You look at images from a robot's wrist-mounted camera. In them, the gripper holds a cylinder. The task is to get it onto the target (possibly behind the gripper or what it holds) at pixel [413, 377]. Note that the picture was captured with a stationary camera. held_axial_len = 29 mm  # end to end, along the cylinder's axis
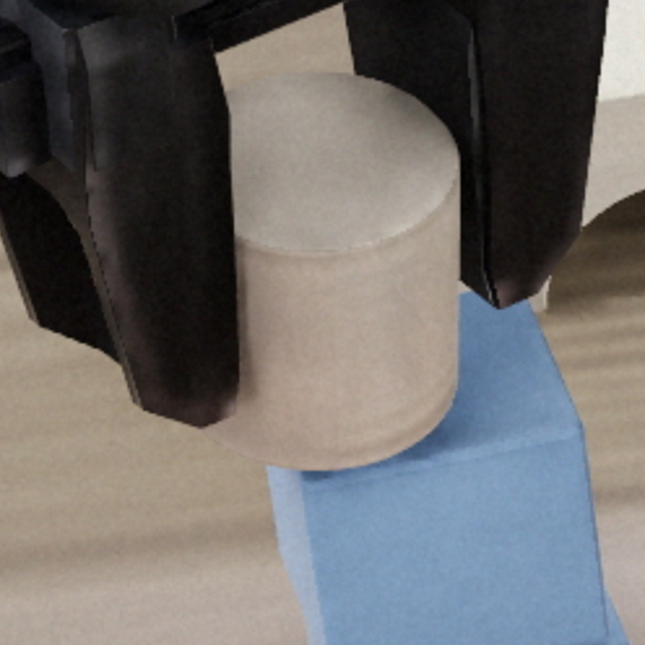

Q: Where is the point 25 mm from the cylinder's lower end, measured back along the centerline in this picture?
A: (315, 192)

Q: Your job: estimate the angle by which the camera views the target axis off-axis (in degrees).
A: 55.7°

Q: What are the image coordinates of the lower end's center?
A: (316, 381)

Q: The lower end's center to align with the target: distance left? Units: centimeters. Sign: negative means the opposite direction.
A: -1.0

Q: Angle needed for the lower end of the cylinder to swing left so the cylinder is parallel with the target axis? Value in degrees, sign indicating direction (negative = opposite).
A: -5.3

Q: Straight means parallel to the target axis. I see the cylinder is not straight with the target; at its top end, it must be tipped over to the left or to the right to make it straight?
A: It must be tipped to the left.

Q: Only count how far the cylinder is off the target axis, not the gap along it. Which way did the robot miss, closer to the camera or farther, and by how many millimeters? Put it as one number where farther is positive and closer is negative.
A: -6 mm

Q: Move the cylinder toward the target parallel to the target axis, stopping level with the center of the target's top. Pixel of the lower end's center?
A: (321, 419)

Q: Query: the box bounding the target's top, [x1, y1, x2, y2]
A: [243, 274, 585, 482]

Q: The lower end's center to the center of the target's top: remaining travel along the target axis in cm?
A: 0.5 cm

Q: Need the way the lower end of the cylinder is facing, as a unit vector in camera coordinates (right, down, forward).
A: [-0.03, 0.76, 0.65]

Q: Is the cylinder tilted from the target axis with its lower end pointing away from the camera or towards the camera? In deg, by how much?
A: Away, 6.4°

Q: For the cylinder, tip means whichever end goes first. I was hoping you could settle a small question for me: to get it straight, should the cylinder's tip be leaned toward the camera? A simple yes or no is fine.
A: Yes
